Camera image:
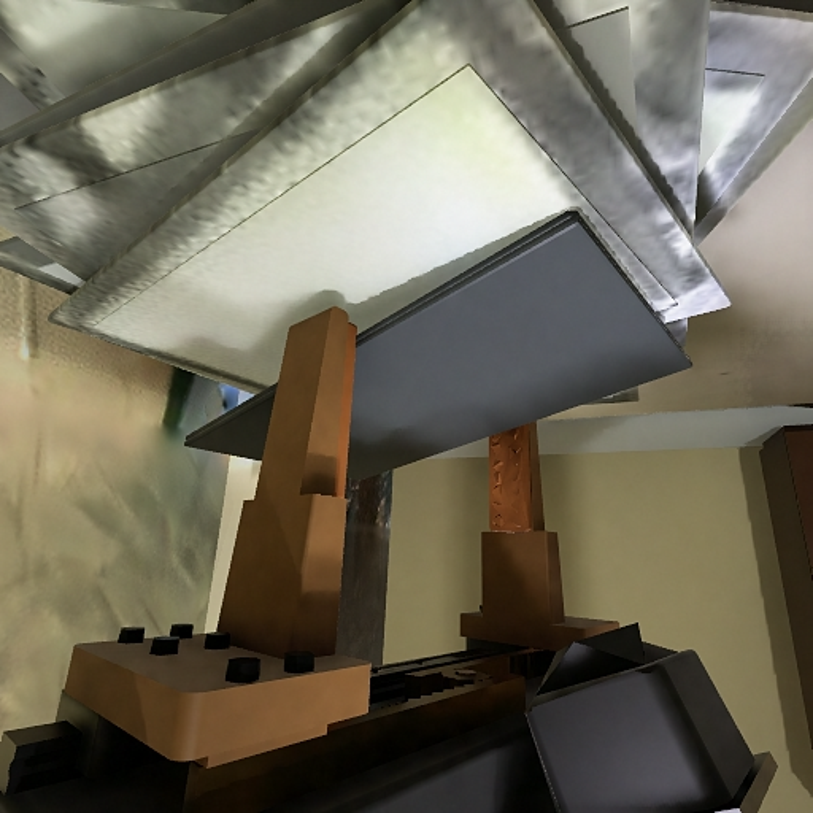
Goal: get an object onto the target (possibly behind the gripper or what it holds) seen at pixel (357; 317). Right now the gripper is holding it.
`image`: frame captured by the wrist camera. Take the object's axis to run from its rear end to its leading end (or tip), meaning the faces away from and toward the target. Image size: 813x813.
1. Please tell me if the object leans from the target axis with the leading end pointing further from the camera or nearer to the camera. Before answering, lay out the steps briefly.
Leading end at (418, 399)
10 mm back along its center line: (422, 435)
If it were straight, that would be at (417, 437)
The difference has a component of 1.1 px nearer to the camera
At about 1.0 px/mm, that's 1.1 / 1.0 = 1.1 mm
Its rear end leans asin(1.1 / 10) = 6° that way, so its leading end points further from the camera
=> Further
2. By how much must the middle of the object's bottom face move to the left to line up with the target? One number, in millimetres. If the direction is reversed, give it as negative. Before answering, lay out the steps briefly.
Leading end at (418, 399), target at (357, 317)
Gap along the axis ≈ 9.6 mm
Pushed straight on, it lands at (419, 364)
Its miss has a component of 63.9 px to the right
Scale that way ≈ 4.18 px/mm
Offset = 63.9 / 4.18 = 15.3 mm
=> 15.3
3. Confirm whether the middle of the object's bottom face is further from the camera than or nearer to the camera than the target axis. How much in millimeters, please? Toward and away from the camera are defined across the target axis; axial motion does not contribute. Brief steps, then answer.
Leading end at (418, 399), target at (357, 317)
Gap along the axis ≈ 9.6 mm
Pushed straight on, it lands at (419, 364)
Its miss has a component of 43.2 px further from the camera
Scale that way ≈ 1.75 px/mm
Offset = 43.2 / 1.75 = 24.7 mm
=> Further, 24.7 mm
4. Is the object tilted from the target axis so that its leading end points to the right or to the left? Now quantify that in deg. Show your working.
Leading end at (418, 399)
10 mm back along its center line: (422, 435)
If it were straight, that would be at (417, 437)
The difference has a component of 4.7 px to the right
At about 3.98 px/mm, that's 4.7 / 3.98 = 1.2 mm
Its rear end leans asin(1.2 / 10) = 7° that way, so its leading end points to the left
=> Left, 7 degrees
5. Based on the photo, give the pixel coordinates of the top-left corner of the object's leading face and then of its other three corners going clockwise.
(184, 436), (573, 205), (690, 356), (359, 473)
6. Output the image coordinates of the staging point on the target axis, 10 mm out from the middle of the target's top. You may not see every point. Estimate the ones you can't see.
(354, 360)
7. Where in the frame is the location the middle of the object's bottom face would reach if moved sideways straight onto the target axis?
(354, 359)
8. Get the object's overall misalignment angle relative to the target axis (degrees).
10 degrees
